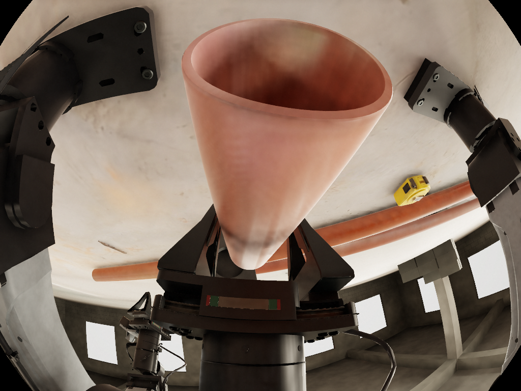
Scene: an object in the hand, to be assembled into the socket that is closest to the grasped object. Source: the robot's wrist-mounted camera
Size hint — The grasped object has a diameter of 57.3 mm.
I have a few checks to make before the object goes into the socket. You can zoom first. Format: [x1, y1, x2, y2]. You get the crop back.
[150, 120, 340, 310]
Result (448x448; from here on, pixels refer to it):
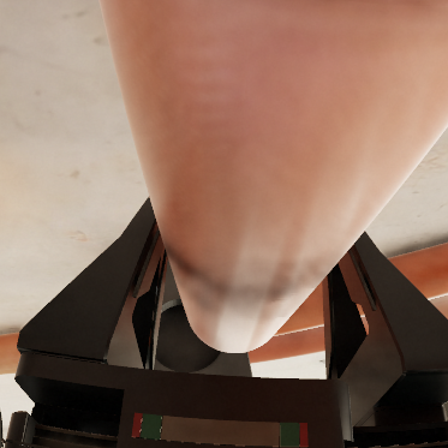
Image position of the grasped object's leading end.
x=234, y=304
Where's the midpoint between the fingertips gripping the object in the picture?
x=250, y=211
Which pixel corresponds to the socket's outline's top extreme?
x=187, y=298
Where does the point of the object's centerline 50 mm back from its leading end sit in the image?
x=238, y=285
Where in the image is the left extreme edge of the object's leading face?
x=185, y=302
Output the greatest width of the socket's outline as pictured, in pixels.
78 px
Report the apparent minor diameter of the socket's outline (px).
74 px
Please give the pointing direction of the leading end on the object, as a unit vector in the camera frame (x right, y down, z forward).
[-0.09, 0.43, 0.90]
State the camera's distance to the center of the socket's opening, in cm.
38.9 cm
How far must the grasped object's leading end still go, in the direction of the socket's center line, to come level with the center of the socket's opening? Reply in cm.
Hard to tell from nearly end-on: about 9.80 to 13.80 cm. A side view would help.
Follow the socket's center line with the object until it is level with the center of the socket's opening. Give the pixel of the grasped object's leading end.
x=225, y=344
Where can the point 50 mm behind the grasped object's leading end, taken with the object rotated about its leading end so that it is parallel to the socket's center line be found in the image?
x=241, y=274
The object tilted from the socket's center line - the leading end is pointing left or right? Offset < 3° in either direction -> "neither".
neither
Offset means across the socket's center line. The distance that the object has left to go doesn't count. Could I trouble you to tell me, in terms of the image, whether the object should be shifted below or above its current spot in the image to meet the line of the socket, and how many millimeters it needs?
Above, 6.2 mm
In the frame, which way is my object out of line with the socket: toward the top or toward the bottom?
bottom
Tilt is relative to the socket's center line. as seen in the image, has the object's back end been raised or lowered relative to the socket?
it's been lowered.
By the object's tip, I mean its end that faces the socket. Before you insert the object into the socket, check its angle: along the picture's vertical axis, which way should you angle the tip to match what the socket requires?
Down
